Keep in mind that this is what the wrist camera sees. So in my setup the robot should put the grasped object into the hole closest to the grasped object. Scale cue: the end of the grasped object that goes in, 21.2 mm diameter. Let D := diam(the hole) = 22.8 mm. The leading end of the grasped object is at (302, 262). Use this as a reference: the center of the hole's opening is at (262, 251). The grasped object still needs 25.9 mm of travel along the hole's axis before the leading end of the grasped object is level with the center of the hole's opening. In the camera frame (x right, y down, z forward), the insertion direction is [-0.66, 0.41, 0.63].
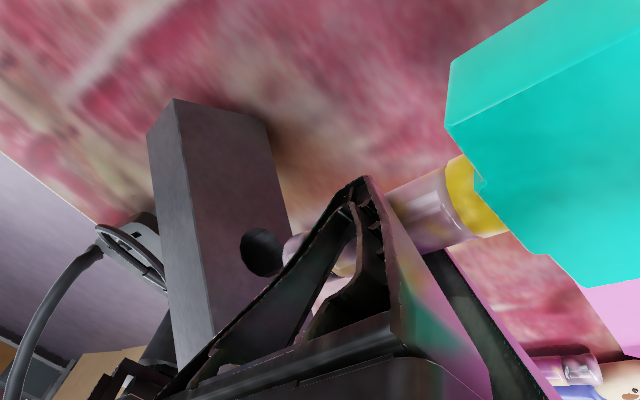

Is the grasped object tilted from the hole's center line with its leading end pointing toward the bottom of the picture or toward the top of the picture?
Up
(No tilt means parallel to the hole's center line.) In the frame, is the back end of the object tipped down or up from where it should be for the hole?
down
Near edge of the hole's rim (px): (242, 261)
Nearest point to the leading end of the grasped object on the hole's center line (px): (300, 230)
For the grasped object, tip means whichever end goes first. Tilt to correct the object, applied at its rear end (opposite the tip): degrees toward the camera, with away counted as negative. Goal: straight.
-2°
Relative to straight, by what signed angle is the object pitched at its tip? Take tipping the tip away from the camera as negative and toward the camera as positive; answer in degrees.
-2°
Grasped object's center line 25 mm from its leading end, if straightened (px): (350, 239)
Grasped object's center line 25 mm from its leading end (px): (350, 244)
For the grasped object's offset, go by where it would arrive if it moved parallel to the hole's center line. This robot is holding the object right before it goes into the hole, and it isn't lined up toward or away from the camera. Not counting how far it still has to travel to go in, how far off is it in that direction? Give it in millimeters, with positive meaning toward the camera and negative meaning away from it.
+6.9 mm
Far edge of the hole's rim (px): (280, 243)
